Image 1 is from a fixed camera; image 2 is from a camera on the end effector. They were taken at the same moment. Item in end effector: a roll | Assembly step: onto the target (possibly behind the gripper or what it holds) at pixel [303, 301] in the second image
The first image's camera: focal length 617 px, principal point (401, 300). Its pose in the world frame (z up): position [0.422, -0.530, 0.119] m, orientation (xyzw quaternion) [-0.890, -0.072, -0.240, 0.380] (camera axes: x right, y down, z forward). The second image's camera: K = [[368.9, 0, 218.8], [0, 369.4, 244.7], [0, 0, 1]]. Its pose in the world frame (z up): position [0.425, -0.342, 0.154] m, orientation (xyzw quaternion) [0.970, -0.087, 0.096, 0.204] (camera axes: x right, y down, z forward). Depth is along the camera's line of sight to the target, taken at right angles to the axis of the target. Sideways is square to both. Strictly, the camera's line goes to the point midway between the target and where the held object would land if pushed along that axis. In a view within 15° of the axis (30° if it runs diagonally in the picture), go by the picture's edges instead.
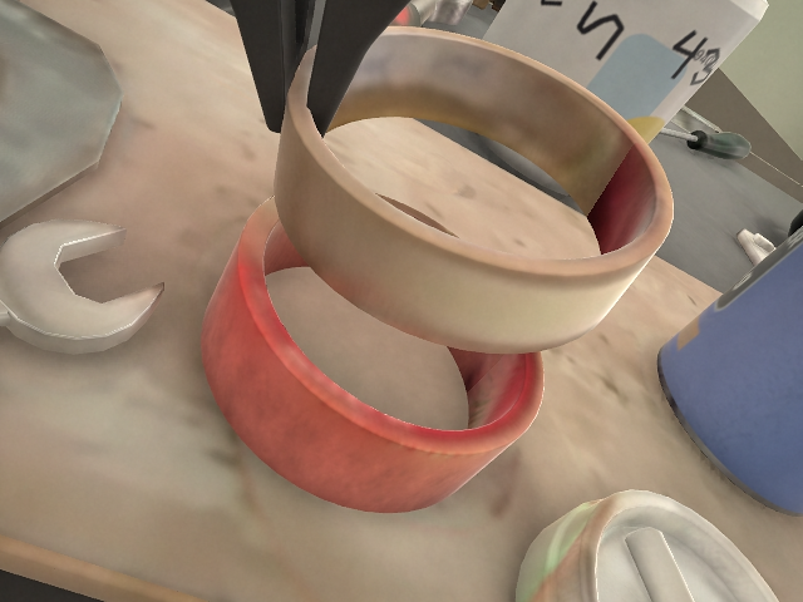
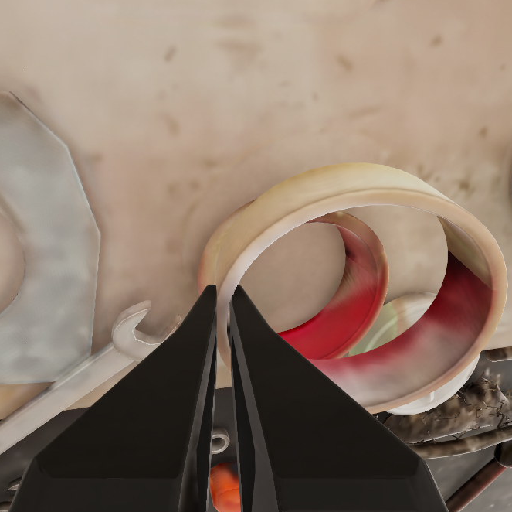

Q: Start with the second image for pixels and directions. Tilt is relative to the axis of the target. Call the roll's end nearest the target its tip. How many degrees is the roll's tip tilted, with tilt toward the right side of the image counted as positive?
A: 13.7°
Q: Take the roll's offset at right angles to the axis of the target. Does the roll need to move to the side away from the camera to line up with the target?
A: Yes
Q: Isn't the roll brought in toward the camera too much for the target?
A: Yes
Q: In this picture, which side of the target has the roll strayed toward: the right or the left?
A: It has strayed toward the right.
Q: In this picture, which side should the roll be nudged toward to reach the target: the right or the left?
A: It should be nudged toward the left.
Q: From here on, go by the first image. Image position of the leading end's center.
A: (453, 211)
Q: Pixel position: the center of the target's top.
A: (405, 299)
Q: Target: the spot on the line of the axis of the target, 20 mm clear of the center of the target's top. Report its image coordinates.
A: (452, 238)
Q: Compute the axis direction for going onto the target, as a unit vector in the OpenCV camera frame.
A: [-0.48, 0.64, 0.60]
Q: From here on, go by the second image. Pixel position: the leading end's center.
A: (334, 280)
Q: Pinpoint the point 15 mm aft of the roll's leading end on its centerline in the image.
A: (347, 307)
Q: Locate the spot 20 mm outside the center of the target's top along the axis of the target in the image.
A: (327, 330)
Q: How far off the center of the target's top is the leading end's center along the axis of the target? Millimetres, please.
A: 16 mm
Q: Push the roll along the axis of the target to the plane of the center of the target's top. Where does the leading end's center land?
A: (313, 261)
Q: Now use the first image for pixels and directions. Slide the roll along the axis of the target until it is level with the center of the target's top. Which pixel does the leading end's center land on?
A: (419, 257)
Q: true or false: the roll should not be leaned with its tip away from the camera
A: true
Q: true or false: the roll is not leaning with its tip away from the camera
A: false
